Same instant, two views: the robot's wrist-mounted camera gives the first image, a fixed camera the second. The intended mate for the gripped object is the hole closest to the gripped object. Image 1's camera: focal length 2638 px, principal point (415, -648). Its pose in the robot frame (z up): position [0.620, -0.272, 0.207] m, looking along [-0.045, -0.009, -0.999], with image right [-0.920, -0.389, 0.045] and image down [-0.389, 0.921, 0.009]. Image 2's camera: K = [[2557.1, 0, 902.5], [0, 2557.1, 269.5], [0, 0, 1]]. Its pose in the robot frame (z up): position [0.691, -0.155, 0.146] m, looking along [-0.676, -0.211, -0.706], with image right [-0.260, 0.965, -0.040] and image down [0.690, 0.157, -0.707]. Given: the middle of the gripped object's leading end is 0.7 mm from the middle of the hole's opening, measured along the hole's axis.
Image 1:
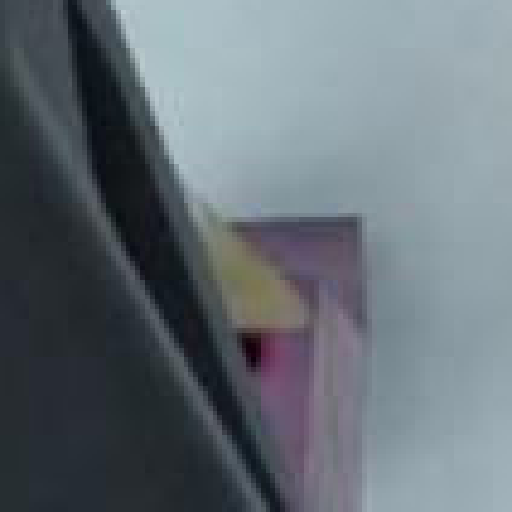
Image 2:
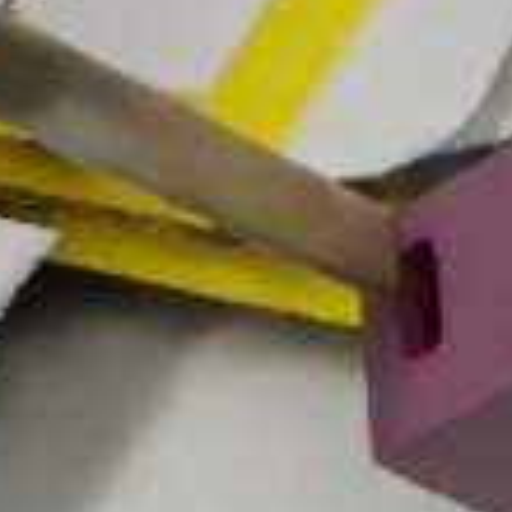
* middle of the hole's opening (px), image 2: (418, 299)
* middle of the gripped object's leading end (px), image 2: (381, 254)
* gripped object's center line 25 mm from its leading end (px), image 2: (34, 83)
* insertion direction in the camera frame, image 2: [0.54, 0.38, 0.75]
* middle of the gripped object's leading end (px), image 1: (260, 314)
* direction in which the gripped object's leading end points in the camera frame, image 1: [0.20, 0.53, 0.82]
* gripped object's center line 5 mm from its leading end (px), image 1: (239, 295)
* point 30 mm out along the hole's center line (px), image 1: (76, 221)
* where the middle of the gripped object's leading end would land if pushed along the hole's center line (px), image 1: (262, 317)
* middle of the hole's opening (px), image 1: (201, 347)

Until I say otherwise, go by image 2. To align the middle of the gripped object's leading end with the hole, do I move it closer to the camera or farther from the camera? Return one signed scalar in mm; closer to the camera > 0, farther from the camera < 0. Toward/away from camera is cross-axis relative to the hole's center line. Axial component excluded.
4

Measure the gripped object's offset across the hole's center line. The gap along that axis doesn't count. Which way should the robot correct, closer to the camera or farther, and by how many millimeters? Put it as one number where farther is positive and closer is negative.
-4 mm

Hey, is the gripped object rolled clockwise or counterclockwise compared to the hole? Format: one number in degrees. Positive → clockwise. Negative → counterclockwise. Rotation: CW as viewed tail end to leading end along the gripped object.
-1

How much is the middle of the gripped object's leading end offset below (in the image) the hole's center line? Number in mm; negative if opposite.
-1

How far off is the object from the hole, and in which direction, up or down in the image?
1 mm up

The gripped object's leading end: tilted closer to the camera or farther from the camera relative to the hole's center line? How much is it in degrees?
farther, 2°

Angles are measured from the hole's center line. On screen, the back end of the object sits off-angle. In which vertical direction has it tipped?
Down
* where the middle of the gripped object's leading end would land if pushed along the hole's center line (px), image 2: (390, 259)

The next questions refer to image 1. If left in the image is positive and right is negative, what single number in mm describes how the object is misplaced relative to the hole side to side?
-4 mm
